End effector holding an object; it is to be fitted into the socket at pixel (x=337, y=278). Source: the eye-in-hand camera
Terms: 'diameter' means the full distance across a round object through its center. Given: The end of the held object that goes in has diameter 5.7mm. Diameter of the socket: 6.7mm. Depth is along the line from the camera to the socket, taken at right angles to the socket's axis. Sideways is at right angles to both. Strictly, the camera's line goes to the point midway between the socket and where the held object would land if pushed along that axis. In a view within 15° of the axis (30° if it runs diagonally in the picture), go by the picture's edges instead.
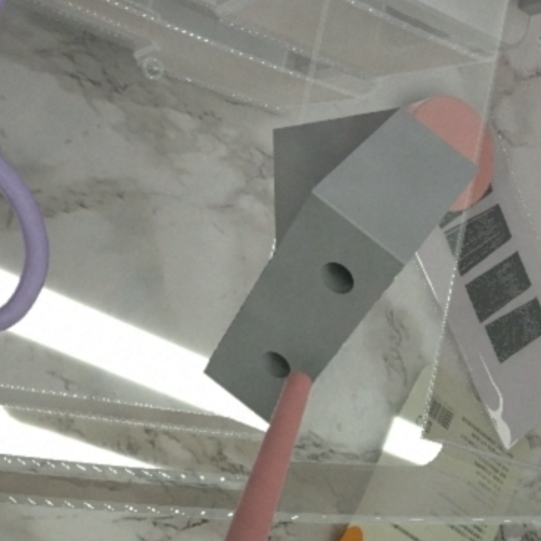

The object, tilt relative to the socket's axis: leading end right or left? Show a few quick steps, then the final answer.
Leading end at (300, 378)
30 mm back along its center line: (254, 514)
If it were straight, that would be at (208, 493)
The difference has a component of 48.9 px right
At about 6.44 px/mm, that's 48.9 / 6.44 = 7.6 mm
Its tail end leans asin(7.6 / 30) = 15° that way, so its leading end points left
So: left
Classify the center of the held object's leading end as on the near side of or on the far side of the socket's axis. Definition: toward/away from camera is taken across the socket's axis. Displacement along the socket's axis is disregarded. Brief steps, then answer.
Leading end at (300, 378), socket at (337, 278)
Gap along the axis ≈ 12.7 mm
Pushed straight in, it lands at (331, 339)
Its miss has a component of 50.4 px to the far side
Scale that way ≈ 3.84 px/mm
Offset = 50.4 / 3.84 = 13.1 mm
So: far side
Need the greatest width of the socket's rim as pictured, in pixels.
37 px
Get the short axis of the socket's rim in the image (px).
27 px
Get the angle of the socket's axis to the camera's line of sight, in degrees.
42°
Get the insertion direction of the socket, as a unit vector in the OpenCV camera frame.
[0.42, -0.52, 0.75]
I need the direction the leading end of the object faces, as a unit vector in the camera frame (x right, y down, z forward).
[0.18, -0.63, 0.76]
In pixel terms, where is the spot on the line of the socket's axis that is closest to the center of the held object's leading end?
(304, 316)
